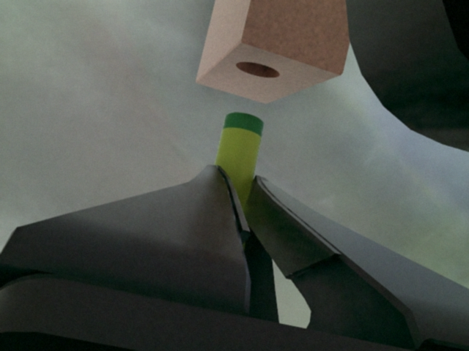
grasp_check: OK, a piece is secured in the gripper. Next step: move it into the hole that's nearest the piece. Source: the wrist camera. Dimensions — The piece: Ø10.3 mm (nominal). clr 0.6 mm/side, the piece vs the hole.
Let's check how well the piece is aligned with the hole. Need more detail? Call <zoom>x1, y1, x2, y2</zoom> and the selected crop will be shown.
<zoom>150, 20, 310, 180</zoom>
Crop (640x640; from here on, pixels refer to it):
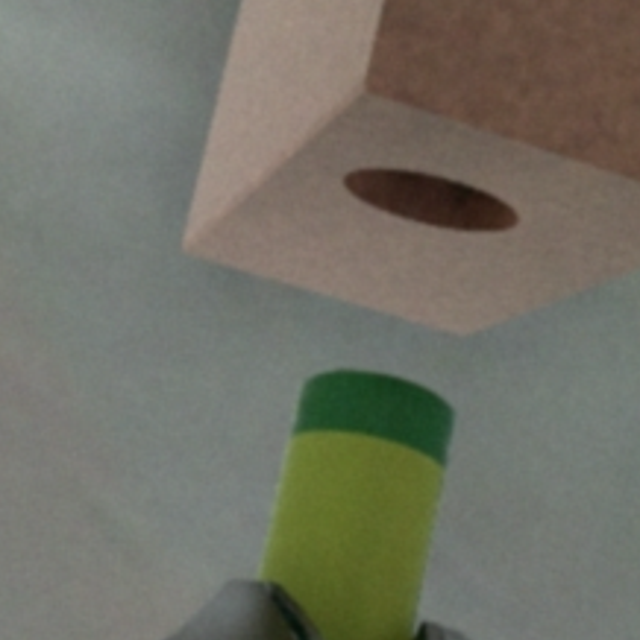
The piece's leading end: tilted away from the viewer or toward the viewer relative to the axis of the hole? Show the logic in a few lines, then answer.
If it were straight, the piece would be seen about 80° from end-on
It's seen about 70° from end-on
Its rear end leans 80 - 70 = 10° toward the viewer, so its leading end points away from the viewer
=> Away
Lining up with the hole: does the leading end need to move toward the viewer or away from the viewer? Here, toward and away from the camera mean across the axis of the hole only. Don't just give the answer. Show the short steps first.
Leading end at [383, 382], hole at [430, 201]
Gap along the axis ≈ 11.7 mm
Pushed straight in, it lands at [424, 207]
Its miss has a component of 7.5 px away from the viewer
Scale that way ≈ 4.22 px/mm
Offset = 7.5 / 4.22 = 1.8 mm
=> Toward
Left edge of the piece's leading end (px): [304, 365]
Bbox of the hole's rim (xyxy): [343, 168, 518, 231]
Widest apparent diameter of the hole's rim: 180 px
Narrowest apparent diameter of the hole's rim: 49 px
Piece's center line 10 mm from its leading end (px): [351, 529]
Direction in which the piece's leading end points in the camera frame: [0.20, -0.95, 0.22]
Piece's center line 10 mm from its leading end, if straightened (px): [346, 533]
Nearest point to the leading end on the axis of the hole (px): [388, 378]
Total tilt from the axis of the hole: 10 degrees
